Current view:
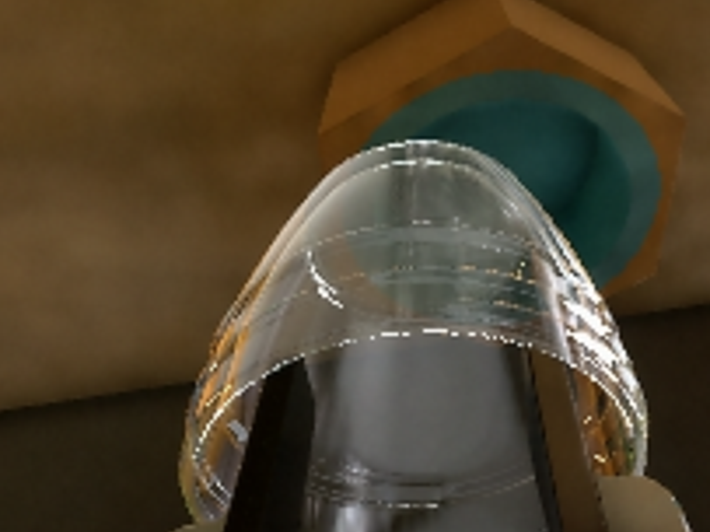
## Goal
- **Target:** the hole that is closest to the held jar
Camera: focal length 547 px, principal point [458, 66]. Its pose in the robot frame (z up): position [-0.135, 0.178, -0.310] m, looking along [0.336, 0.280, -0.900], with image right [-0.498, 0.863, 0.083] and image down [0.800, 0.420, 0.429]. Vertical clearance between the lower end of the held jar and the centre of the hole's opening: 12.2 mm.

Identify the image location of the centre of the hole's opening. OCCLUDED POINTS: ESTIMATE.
[504, 213]
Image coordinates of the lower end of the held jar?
[421, 233]
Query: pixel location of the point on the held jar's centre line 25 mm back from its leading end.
[420, 304]
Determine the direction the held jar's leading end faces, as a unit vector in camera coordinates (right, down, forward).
[-0.05, -0.42, 0.90]
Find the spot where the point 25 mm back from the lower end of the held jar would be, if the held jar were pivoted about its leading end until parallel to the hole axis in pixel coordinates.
[424, 305]
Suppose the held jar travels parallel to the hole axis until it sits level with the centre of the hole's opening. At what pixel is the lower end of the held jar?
[420, 205]
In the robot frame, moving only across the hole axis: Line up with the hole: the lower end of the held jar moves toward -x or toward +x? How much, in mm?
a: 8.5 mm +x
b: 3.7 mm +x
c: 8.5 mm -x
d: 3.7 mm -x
c
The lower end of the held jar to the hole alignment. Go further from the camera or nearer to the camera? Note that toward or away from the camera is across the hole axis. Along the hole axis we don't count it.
Further
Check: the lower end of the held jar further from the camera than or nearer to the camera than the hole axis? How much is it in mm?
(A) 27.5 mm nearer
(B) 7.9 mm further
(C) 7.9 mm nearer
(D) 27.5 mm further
C
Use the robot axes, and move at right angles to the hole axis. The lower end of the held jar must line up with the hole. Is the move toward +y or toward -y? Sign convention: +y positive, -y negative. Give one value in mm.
25.0
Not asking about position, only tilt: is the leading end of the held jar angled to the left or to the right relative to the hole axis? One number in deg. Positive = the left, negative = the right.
-2
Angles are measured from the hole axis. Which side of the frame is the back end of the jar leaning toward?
Left
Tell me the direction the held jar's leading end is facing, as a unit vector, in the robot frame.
[-0.01, 0.03, -1.00]
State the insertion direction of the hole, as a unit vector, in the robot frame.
[0.00, 0.00, -1.00]
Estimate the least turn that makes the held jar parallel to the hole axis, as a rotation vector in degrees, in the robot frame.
[-2, -1, 0]
